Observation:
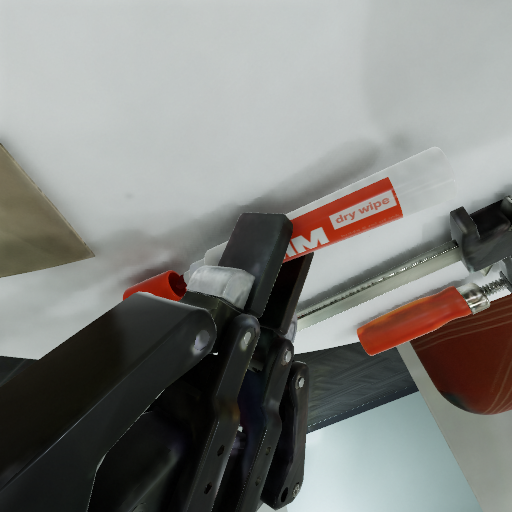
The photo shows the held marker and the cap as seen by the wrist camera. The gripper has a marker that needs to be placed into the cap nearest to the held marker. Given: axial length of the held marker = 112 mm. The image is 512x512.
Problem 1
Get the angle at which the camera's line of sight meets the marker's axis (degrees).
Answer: 55°

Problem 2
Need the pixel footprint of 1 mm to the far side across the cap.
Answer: 1.1

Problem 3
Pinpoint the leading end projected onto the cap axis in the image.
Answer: (178, 284)

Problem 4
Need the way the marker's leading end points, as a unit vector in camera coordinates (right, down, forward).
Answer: [-0.87, 0.36, 0.34]

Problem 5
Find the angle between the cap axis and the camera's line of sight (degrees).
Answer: 61°

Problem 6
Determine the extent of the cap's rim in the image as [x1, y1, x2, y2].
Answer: [168, 272, 185, 297]

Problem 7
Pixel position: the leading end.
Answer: (178, 285)

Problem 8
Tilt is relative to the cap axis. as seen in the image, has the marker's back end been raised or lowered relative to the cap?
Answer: it's been lowered.

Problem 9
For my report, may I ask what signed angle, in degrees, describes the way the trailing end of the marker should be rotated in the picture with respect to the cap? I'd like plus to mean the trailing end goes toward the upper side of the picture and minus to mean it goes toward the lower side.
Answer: +4°

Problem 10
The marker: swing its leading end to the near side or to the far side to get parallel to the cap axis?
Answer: Near side

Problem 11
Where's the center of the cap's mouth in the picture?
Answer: (177, 284)

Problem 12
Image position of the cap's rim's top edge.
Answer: (171, 272)

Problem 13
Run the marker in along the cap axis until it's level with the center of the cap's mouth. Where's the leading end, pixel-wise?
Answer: (177, 285)
